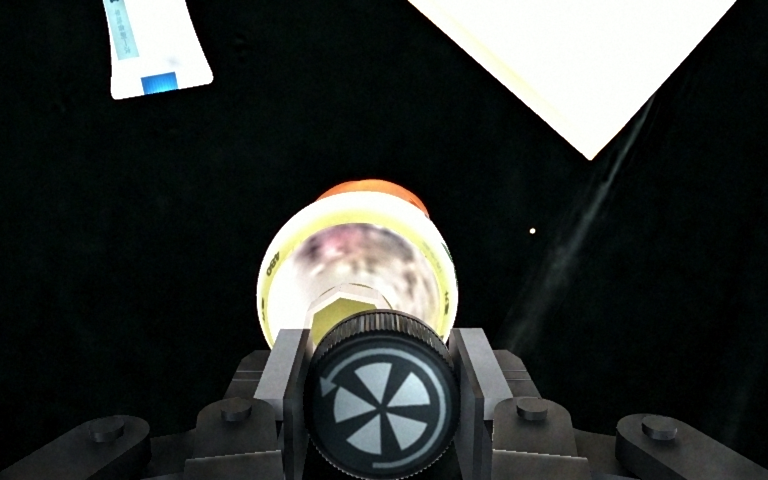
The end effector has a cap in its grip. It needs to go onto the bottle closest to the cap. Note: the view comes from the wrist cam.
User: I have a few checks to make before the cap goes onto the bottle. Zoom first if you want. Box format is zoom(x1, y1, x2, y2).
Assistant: zoom(260, 190, 550, 480)
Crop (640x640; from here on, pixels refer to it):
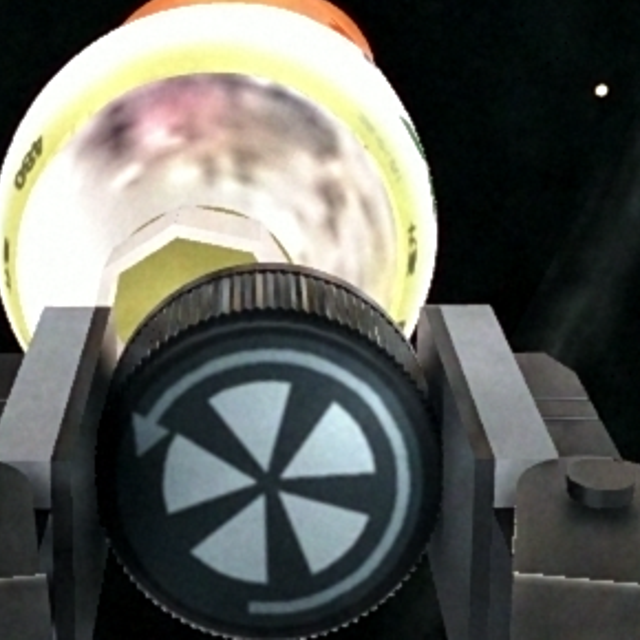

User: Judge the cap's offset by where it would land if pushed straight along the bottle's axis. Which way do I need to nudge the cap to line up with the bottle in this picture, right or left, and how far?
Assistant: Left, 9 mm

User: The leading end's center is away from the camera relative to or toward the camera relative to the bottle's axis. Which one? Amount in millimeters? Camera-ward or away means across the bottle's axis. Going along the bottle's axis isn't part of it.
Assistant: 1 mm away

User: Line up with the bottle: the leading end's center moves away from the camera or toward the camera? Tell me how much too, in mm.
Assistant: 1 mm toward

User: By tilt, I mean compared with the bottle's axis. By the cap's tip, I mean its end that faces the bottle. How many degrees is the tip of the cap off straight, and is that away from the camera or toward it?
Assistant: 2°, toward the camera

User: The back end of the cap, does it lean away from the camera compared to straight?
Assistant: Yes
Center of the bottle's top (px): (196, 333)
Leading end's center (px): (268, 417)
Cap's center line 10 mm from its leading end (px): (268, 456)
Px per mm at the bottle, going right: 8.7
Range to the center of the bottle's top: 18.1 cm
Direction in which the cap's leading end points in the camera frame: [-0.01, -0.16, 0.99]
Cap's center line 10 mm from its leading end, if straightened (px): (267, 452)
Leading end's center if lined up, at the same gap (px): (182, 403)
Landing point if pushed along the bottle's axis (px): (269, 345)
